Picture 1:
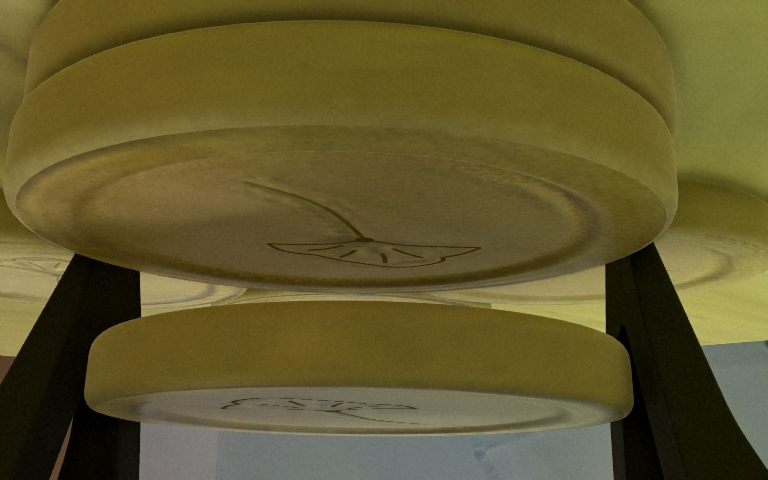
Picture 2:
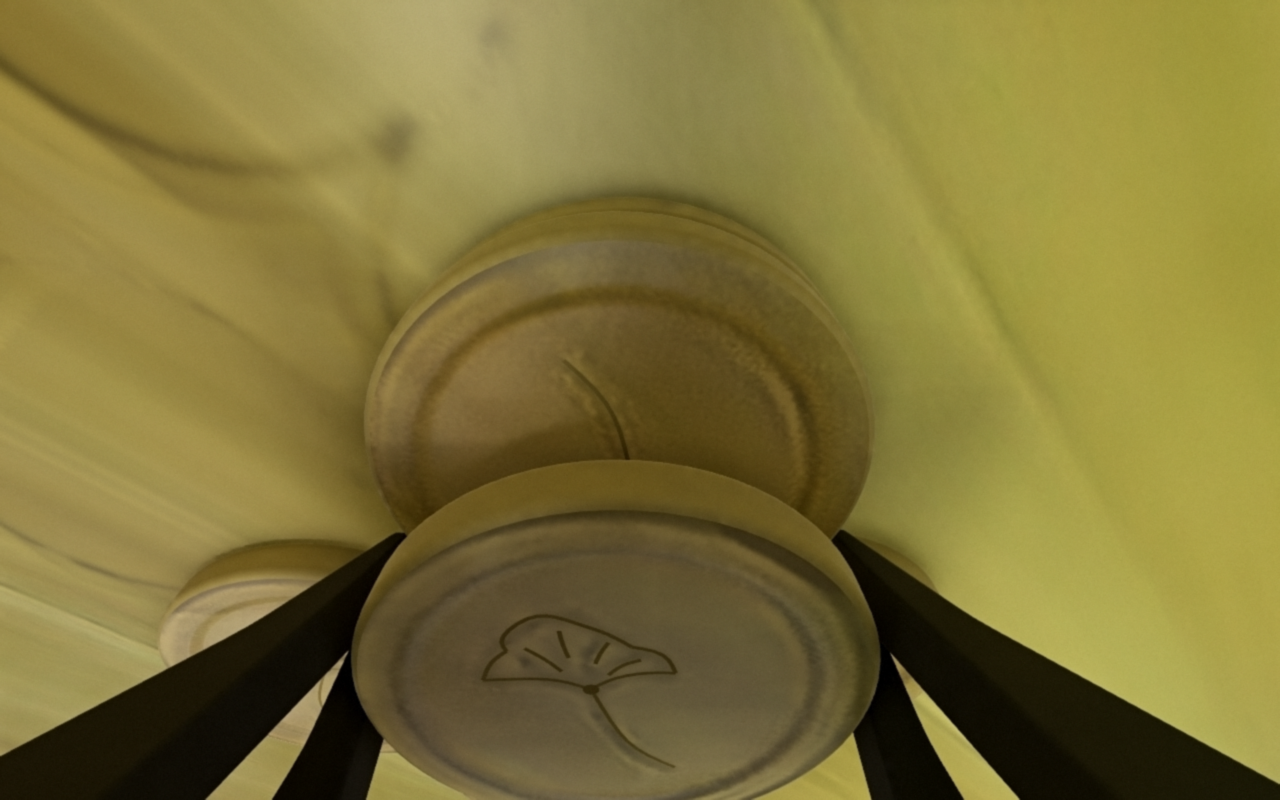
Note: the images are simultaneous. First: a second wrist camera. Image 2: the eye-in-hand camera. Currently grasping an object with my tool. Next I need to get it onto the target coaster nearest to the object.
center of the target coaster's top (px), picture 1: [346, 240]
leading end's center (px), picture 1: [362, 357]
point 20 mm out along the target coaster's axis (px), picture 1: [343, 401]
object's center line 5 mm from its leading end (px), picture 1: [361, 390]
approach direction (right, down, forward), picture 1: [0.01, -0.97, 0.24]
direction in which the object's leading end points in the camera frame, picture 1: [0.01, -0.95, 0.30]
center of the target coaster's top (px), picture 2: [622, 480]
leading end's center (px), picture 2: [619, 648]
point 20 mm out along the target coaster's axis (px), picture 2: [619, 586]
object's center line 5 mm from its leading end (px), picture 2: [618, 676]
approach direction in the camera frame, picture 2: [-0.01, -0.56, 0.83]
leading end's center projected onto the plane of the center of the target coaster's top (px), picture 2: [620, 586]
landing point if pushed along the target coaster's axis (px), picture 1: [363, 280]
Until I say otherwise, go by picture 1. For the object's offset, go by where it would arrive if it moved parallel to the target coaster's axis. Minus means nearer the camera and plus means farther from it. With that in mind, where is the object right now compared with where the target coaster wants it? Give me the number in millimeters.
+26.1 mm
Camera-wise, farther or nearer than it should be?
Farther
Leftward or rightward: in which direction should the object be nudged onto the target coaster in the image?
Leftward
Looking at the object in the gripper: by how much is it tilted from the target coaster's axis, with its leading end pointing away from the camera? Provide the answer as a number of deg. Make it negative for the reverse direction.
+3.8
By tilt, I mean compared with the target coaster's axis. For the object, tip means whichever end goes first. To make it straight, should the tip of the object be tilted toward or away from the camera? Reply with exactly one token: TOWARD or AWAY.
TOWARD
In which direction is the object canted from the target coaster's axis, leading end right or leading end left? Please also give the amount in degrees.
right, 0.3°
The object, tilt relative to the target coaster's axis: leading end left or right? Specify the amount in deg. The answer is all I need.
right, 0.3°
